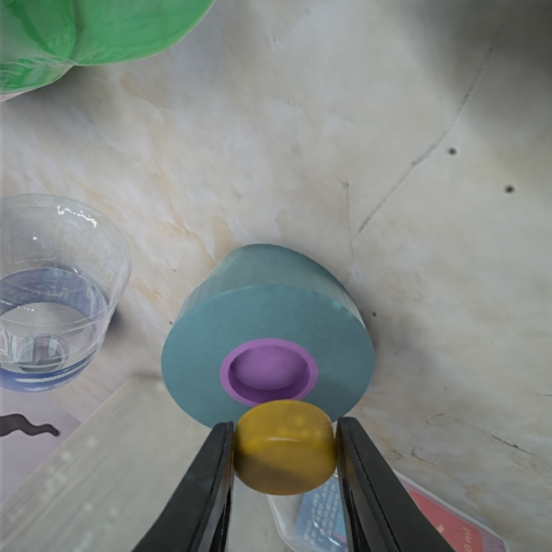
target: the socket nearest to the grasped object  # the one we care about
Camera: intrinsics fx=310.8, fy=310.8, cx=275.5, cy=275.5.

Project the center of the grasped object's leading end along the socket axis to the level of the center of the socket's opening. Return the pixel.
[280, 371]
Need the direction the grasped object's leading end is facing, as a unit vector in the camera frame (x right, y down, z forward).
[-0.03, -0.48, 0.87]
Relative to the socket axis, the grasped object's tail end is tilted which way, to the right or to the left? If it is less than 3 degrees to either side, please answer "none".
none
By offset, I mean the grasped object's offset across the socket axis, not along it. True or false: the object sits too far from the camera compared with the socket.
False
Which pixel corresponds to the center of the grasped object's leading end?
[283, 432]
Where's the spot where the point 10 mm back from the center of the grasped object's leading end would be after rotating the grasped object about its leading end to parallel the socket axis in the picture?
[285, 466]
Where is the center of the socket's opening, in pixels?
[269, 376]
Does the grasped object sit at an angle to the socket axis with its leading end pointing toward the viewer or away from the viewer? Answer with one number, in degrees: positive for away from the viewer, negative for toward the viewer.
0
